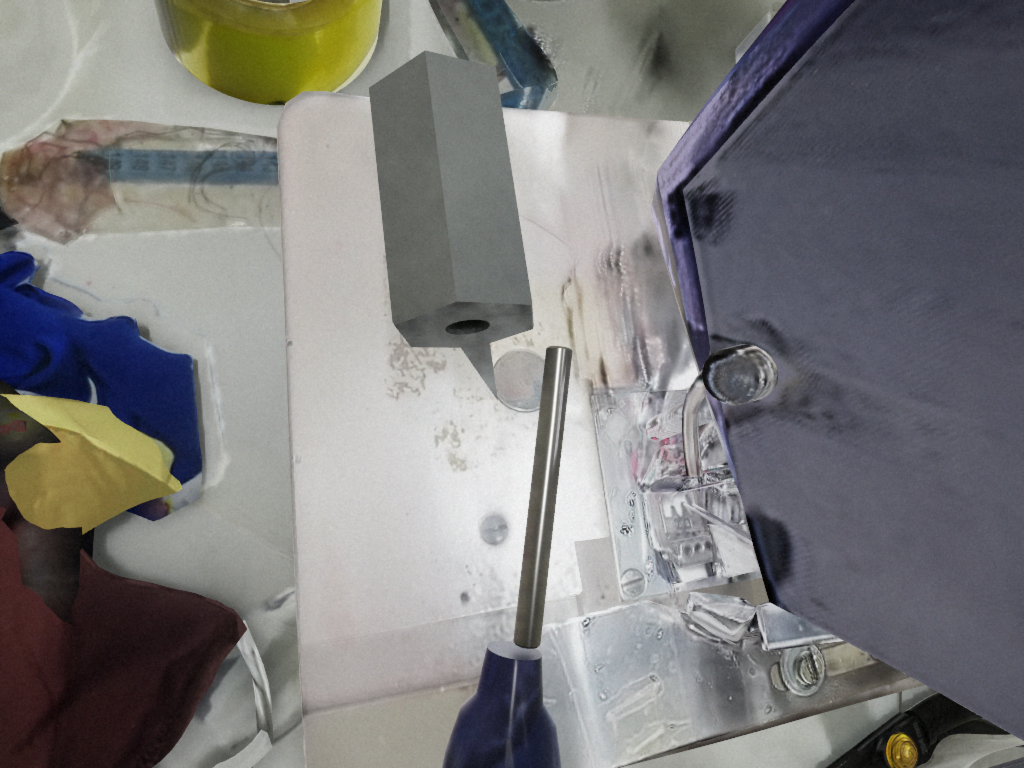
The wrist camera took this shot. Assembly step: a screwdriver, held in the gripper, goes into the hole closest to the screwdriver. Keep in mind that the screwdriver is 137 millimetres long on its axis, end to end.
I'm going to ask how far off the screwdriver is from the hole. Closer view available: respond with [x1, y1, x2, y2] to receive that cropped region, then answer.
[410, 240, 740, 570]
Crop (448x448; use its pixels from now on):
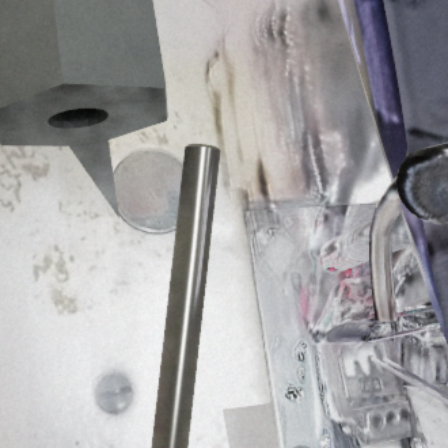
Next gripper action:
Swing the screwdriver's tail end 14° right and 8° to the near side, pivoting on its leading end. Shift the screwdriver 15.1 mm left and 10.5 mm to the near side. Then slide it straight in.
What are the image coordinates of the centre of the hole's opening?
(78, 118)
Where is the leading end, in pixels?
(203, 146)
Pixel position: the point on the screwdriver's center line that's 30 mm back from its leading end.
(180, 375)
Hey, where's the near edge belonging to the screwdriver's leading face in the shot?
(203, 143)
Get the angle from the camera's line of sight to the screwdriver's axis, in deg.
82°
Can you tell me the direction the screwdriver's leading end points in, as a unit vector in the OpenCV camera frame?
[0.10, -0.99, 0.08]
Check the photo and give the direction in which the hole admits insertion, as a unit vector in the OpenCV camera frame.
[-0.14, -0.97, 0.22]
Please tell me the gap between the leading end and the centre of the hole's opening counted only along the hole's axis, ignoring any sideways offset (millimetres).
2.8 mm
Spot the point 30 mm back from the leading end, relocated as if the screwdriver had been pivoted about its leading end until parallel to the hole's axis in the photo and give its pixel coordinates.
(240, 376)
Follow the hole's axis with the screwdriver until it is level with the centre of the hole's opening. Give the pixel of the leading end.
(199, 126)
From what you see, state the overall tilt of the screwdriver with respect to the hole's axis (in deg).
16°
